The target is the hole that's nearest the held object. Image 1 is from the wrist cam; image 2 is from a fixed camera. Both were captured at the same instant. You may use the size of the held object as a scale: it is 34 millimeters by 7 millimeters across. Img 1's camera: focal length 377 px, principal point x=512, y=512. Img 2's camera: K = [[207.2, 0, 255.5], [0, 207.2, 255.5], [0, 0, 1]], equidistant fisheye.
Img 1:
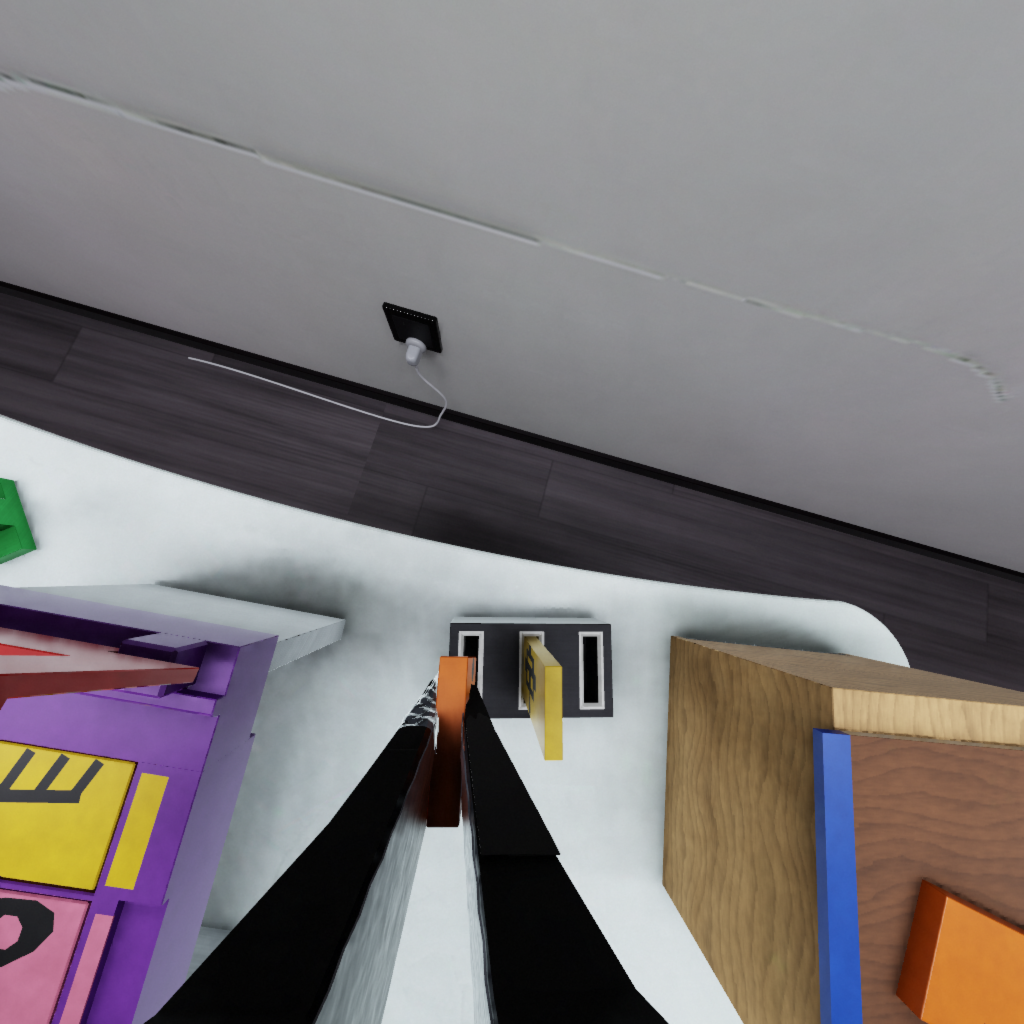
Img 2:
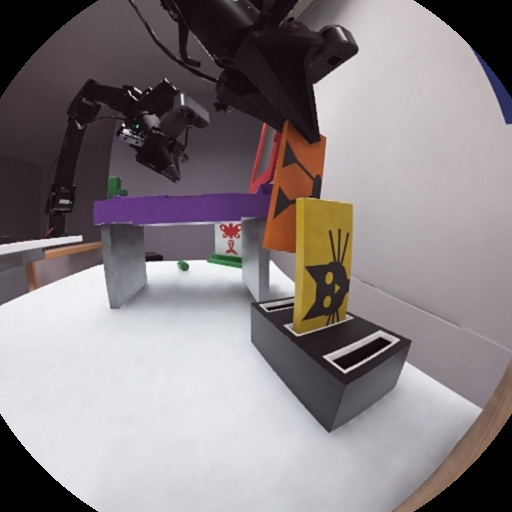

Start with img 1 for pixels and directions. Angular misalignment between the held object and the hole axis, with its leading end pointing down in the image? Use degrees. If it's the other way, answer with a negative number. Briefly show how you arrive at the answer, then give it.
Leading end at x=466, y=696
50 mm back along its center line: x=459, y=711
If it were straight, that would be at x=460, y=745
The difference has a component of 33.1 px up in the image
At about 3.29 px/mm, that's 33.1 / 3.29 = 10.1 mm
Its rear end leans asin(10.1 / 50) = 12° that way, so its leading end points down in the image
Answer: 12
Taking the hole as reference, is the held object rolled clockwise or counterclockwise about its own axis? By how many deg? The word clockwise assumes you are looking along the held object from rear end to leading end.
clockwise, 1°
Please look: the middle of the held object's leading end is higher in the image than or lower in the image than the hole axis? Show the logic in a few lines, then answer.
Leading end at x=466, y=696, hole at x=470, y=670
Gap along the axis ≈ 35.8 mm
Pushed straight in, it lands at x=469, y=675
Its miss has a component of 5.9 px down in the image
Scale that way ≈ 1.92 px/mm
Offset = 5.9 / 1.92 = 3.1 mm
Answer: lower
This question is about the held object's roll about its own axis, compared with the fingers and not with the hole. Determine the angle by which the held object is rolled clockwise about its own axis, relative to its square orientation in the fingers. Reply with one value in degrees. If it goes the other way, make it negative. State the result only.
1
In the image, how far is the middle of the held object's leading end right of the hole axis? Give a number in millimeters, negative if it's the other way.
-0.4
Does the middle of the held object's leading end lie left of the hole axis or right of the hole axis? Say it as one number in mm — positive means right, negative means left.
-0.4
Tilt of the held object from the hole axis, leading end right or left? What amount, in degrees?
0°
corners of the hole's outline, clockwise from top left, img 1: x=462, y=634, x=481, y=634, x=478, y=706, x=459, y=706
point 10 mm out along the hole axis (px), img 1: x=469, y=674
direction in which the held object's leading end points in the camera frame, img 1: [-0.07, 0.36, 0.93]
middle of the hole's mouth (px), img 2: x=290, y=303
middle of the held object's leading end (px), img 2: x=287, y=252
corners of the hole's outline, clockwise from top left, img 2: x=262, y=305, x=307, y=297, x=316, y=301, x=268, y=310
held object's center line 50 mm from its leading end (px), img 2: x=299, y=179
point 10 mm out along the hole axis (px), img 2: x=290, y=289
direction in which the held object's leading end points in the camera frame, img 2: [-0.18, 0.98, 0.05]
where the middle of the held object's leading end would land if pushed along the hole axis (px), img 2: x=286, y=303
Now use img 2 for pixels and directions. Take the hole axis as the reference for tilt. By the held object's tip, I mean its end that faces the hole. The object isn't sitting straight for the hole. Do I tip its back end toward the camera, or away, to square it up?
Toward
